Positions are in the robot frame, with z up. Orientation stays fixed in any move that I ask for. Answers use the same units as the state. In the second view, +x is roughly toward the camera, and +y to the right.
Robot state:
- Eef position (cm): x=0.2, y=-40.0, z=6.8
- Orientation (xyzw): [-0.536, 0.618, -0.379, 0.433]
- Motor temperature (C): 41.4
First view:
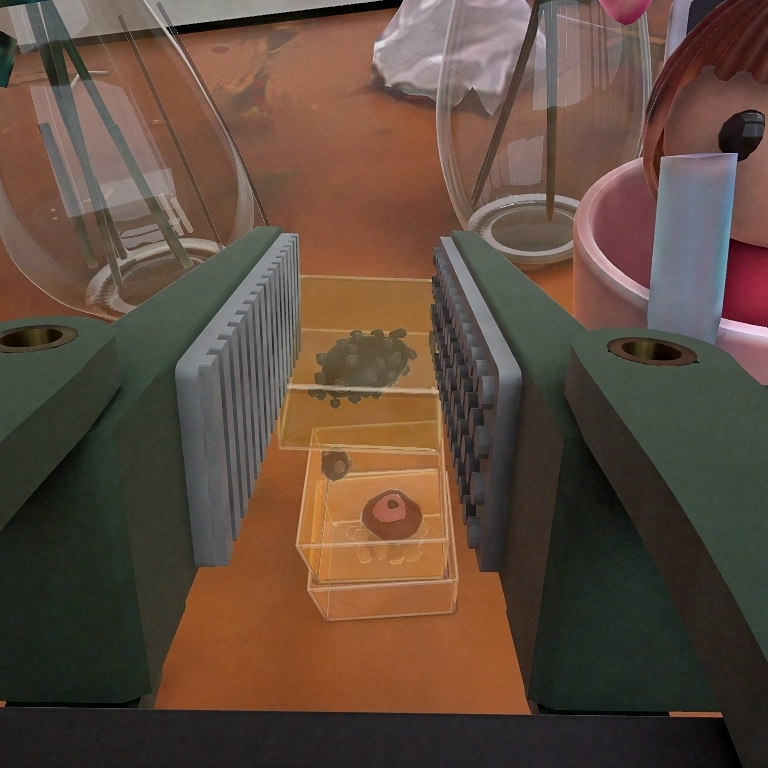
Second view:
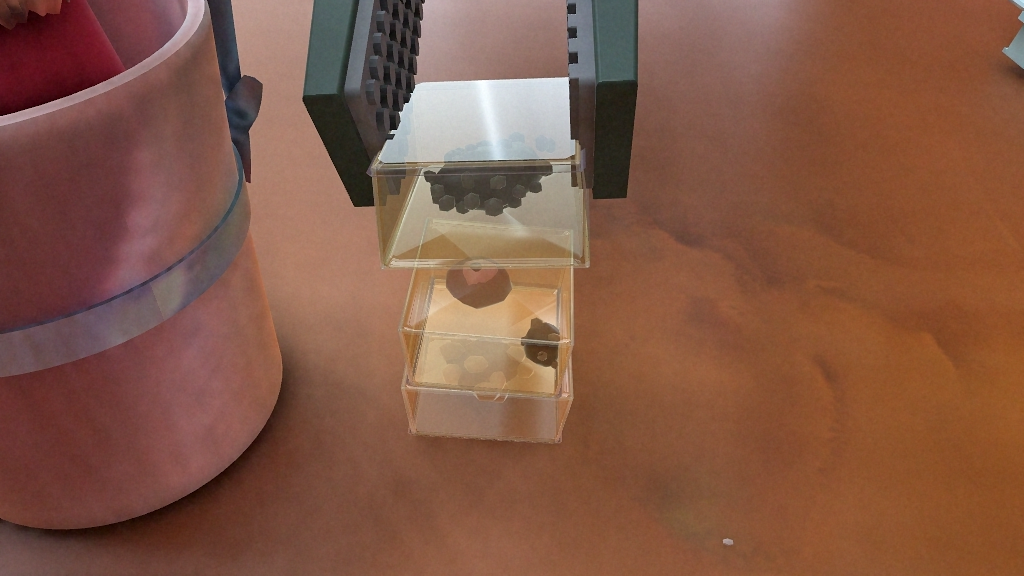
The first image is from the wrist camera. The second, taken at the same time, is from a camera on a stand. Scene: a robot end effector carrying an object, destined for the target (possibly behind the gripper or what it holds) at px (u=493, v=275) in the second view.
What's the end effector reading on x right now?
0.2 cm
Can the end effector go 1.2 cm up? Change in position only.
x=0.0, y=0.0, z=1.2
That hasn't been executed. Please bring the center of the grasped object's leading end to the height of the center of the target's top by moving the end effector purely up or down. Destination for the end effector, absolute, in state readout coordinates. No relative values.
x=0.2, y=-40.0, z=4.9
